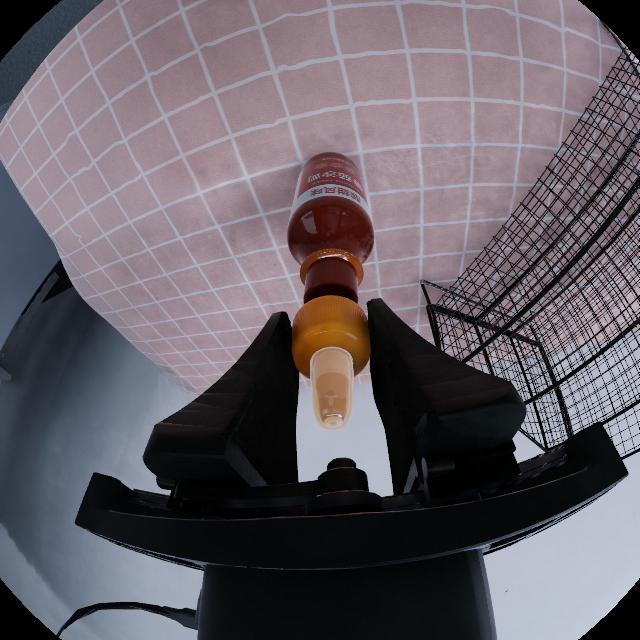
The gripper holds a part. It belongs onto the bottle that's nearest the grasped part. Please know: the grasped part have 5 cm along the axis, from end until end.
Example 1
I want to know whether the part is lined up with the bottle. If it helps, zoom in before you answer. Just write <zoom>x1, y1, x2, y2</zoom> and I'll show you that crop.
<zoom>210, 240, 480, 510</zoom>
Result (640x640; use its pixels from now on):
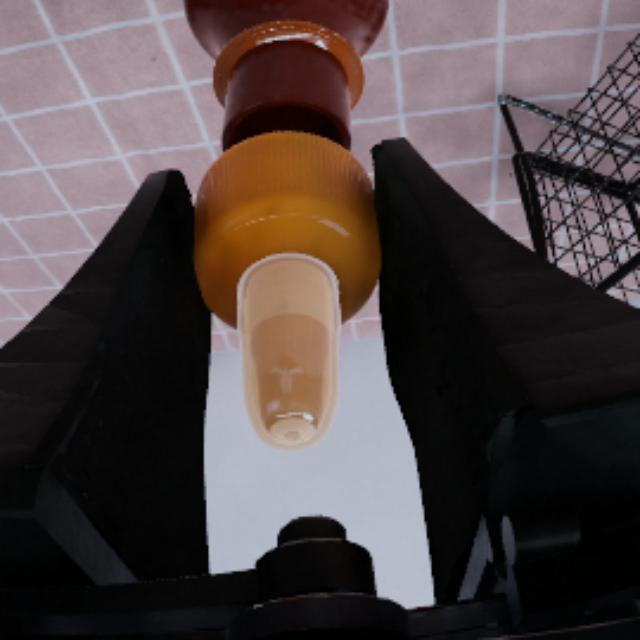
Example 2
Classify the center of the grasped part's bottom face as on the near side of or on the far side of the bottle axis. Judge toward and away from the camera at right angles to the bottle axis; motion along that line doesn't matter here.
far side
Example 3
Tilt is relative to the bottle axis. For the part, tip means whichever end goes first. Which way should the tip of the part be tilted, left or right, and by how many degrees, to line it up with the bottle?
Right, 3 degrees
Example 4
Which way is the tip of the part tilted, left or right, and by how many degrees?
Left, 3 degrees
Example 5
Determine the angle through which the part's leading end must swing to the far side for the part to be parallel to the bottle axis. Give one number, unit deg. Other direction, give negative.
-16
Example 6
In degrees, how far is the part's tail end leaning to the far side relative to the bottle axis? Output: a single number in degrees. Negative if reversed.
-16
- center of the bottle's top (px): (286, 146)
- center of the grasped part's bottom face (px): (285, 208)
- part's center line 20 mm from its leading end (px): (290, 283)
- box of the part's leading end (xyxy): [195, 130, 374, 274]
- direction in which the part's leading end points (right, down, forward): [-0.01, -0.56, 0.83]
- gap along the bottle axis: 12.6 mm
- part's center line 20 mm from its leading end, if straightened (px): (284, 305)
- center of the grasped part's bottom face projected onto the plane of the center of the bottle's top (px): (285, 155)
